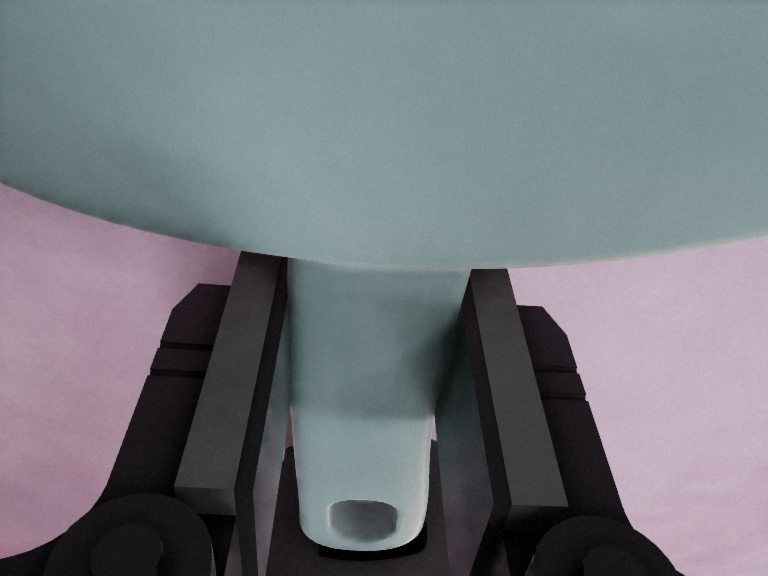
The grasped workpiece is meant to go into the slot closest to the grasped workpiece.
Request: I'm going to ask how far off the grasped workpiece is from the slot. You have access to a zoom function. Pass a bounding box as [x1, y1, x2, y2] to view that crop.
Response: [150, 166, 560, 576]
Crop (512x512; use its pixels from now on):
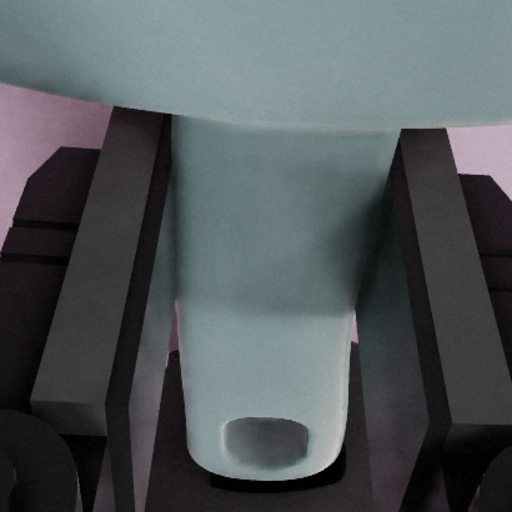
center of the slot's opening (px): (272, 462)
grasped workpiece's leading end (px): (266, 457)
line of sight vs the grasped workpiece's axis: 22 degrees
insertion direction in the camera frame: [0.03, 0.50, 0.86]
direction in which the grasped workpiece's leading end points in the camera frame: [-0.02, 0.67, 0.74]

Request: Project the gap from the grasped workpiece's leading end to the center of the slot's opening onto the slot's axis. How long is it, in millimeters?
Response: Unclear from nearly end-on: roughly 2 to 18 mm. A look from the side would settle it.
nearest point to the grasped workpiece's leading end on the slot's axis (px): (270, 454)
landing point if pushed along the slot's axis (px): (268, 465)
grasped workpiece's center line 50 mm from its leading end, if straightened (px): (239, 363)

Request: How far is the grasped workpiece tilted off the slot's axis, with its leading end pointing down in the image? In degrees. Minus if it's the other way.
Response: 12

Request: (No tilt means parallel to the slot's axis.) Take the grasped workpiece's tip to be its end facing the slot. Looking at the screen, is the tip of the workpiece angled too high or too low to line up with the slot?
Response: Too low

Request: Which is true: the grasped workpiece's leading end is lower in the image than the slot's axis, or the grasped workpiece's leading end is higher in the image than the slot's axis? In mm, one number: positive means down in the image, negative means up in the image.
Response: 0.5

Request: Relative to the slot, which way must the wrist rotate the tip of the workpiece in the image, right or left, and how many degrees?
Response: Right, 3 degrees
